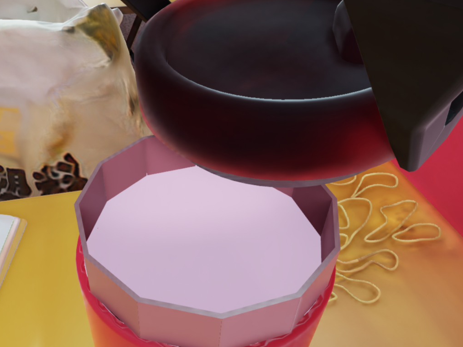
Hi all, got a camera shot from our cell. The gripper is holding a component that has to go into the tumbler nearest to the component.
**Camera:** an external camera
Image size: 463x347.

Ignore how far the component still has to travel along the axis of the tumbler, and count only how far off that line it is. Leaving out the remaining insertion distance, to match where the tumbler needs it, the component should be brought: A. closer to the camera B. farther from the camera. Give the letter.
A
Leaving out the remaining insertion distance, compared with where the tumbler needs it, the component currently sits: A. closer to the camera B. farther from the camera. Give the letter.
B
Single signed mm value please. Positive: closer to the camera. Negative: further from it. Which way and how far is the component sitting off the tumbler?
-28.0
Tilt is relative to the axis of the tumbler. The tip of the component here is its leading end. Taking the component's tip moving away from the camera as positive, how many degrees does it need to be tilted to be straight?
-4°
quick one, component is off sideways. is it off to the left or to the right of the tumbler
to the right
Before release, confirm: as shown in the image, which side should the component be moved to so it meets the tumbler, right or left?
Left
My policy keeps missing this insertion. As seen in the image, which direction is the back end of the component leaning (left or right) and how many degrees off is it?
Left, 4 degrees
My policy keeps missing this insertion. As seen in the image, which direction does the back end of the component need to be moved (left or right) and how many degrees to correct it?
Right, 4 degrees
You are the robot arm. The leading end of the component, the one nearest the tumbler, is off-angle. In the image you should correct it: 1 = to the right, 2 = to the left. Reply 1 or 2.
2
